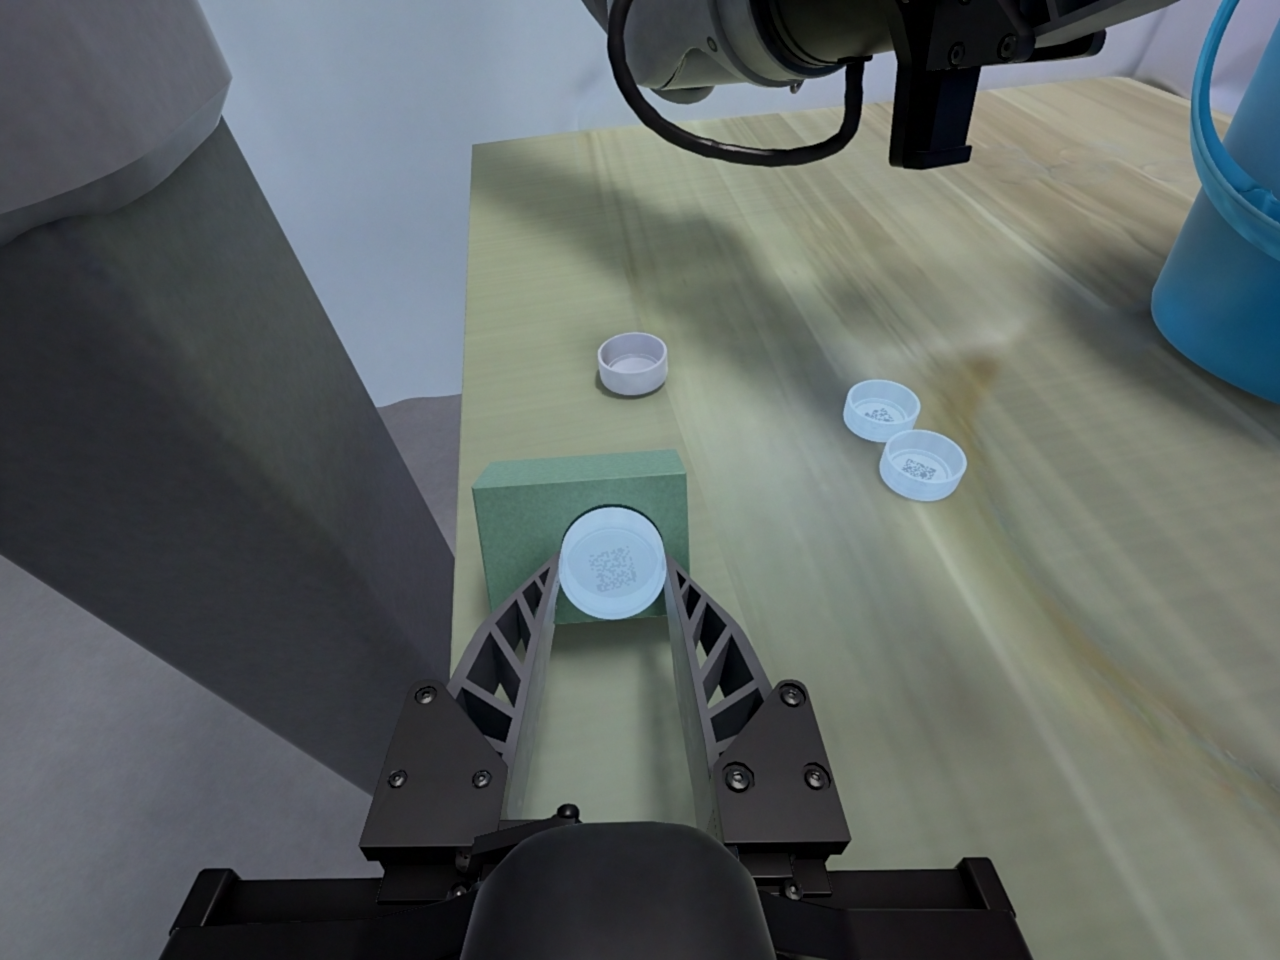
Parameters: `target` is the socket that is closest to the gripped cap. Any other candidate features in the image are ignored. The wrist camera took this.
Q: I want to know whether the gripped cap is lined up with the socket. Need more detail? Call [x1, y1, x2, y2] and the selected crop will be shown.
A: [510, 420, 710, 620]
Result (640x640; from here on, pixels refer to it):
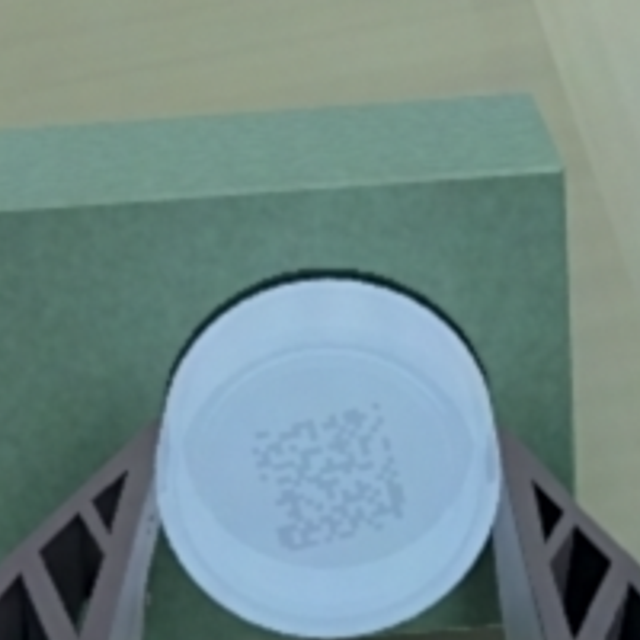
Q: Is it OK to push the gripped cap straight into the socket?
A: Yes. It's lined up and straight, so push it straight in.
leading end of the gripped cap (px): (328, 434)
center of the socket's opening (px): (327, 424)
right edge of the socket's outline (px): (492, 421)
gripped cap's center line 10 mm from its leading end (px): (328, 477)
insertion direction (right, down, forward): [-0.05, -0.29, 0.96]
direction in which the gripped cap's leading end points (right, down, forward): [-0.04, -0.28, 0.96]
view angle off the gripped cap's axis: 23°
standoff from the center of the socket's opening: 2.2 mm
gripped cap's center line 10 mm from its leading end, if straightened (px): (329, 478)
